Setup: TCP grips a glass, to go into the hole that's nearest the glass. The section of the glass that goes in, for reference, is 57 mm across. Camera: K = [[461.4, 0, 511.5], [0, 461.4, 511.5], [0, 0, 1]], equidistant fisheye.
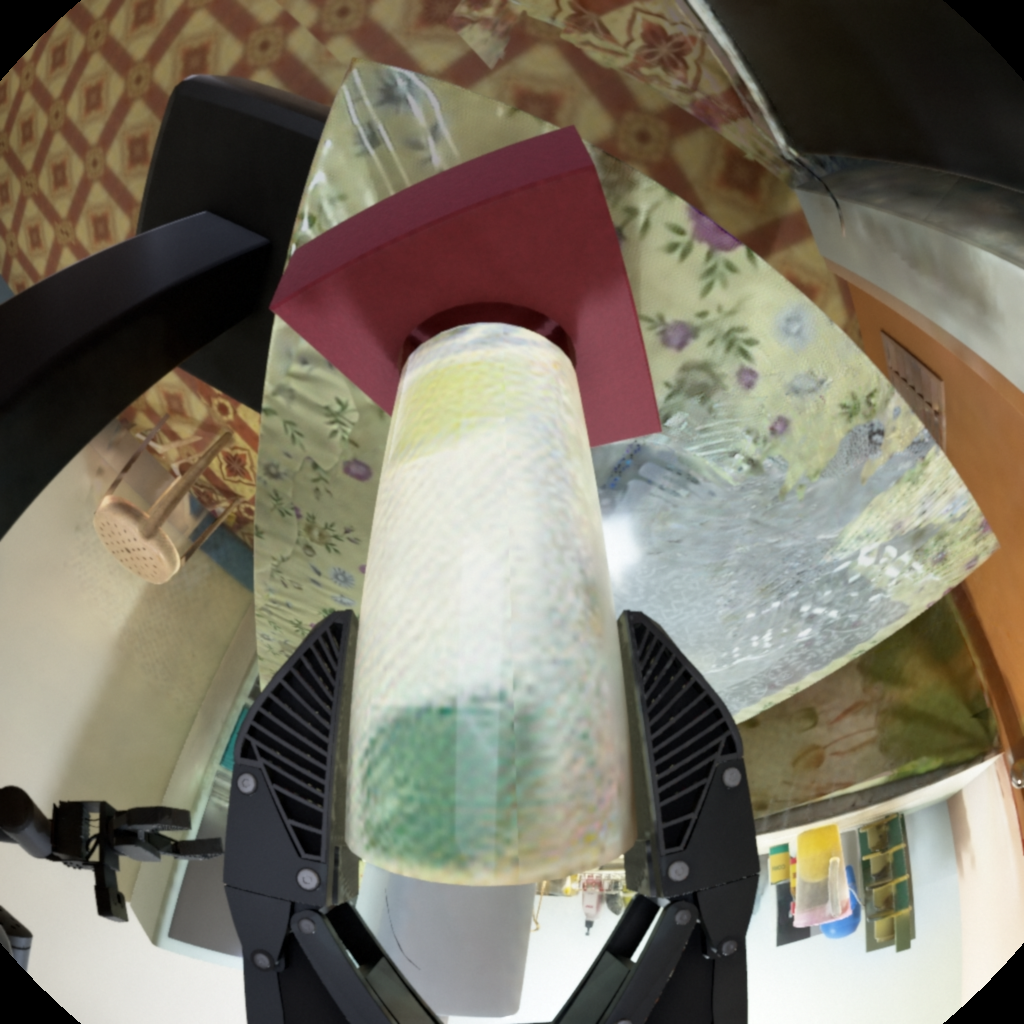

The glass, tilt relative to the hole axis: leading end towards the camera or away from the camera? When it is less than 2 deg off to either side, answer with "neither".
neither
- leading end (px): (488, 381)
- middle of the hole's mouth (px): (487, 369)
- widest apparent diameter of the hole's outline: 178 px
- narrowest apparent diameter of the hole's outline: 117 px
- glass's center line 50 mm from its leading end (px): (487, 527)
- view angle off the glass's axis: 50 deg
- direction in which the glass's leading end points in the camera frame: [-0.02, -0.91, 0.41]
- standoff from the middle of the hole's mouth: 0.0046 m
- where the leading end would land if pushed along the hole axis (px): (488, 371)
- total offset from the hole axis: 0.0010 m
